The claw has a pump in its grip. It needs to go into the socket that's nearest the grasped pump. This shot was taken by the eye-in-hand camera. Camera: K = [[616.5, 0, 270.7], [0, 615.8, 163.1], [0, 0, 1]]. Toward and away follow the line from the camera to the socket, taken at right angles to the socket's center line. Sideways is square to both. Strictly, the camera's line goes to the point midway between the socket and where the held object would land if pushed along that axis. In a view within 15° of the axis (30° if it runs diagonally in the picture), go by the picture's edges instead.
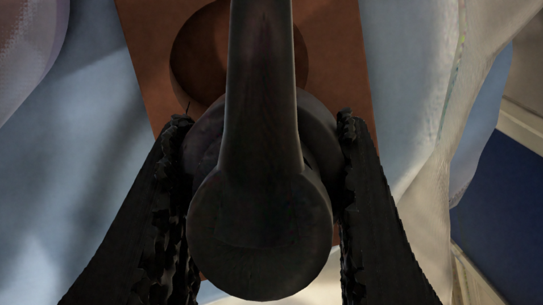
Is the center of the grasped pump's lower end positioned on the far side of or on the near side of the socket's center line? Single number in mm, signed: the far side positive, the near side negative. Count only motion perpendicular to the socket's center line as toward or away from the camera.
10.5
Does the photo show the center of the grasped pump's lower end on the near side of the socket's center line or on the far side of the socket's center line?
far side
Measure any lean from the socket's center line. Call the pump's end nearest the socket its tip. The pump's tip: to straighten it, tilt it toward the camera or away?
Toward, by 13°.
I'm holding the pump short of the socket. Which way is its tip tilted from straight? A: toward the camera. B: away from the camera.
B
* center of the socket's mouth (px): (240, 69)
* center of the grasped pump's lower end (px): (268, 158)
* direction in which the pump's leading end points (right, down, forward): [0.07, -0.25, 0.97]
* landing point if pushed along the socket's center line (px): (247, 112)
